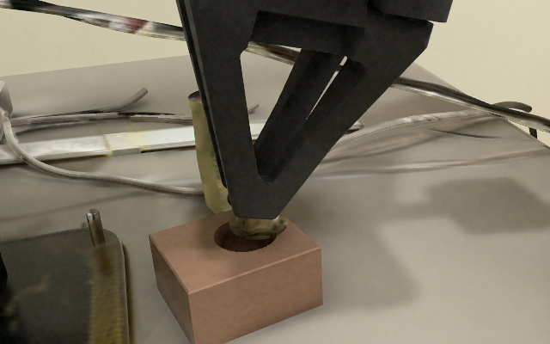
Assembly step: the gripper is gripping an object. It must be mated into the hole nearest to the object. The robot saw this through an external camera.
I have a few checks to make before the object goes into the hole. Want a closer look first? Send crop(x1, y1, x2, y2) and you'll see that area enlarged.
crop(180, 120, 350, 290)
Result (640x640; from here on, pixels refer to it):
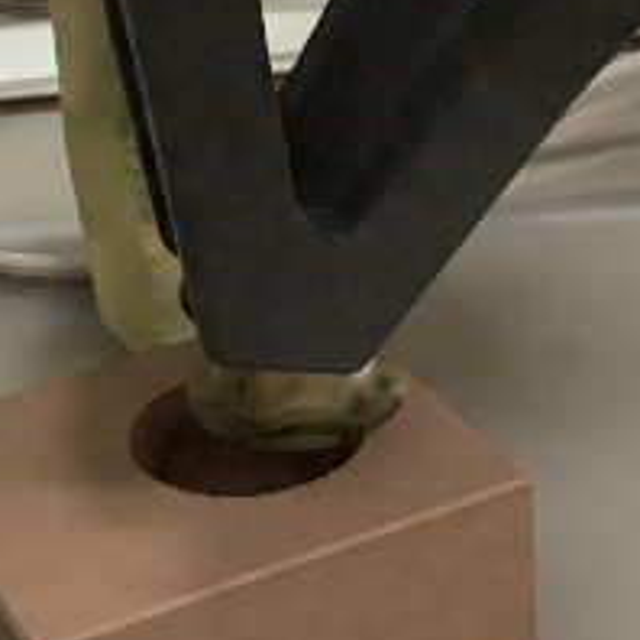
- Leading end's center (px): (296, 391)
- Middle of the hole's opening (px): (248, 429)
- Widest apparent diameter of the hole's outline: 242 px
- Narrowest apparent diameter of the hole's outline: 127 px
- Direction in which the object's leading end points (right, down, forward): [0.04, 0.90, 0.44]
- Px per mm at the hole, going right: 10.7
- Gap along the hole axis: 3 mm
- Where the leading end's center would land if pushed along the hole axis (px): (298, 416)

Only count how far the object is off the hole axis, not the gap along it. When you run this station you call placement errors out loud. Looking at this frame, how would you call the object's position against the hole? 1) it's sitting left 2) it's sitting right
2

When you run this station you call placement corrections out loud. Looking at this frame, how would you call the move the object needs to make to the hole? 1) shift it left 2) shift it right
1
